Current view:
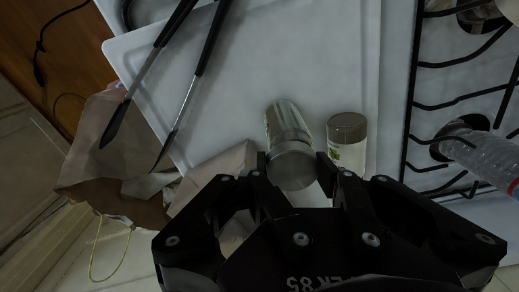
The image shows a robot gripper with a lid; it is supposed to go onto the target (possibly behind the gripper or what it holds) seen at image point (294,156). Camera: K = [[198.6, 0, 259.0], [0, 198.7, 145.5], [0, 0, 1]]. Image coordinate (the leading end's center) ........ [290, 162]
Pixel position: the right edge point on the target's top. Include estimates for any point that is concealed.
[316, 150]
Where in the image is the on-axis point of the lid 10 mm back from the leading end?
[291, 170]
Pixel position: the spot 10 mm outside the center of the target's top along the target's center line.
[296, 163]
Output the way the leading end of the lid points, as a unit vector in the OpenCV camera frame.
[-0.02, -0.55, 0.84]
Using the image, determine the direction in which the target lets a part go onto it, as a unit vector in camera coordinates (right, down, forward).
[-0.04, -0.52, 0.85]
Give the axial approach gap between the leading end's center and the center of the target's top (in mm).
7.2
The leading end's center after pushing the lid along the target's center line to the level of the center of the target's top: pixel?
[288, 158]
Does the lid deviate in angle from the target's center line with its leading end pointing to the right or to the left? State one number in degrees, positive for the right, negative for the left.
1.8
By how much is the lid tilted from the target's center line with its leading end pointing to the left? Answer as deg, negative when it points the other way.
-1.8
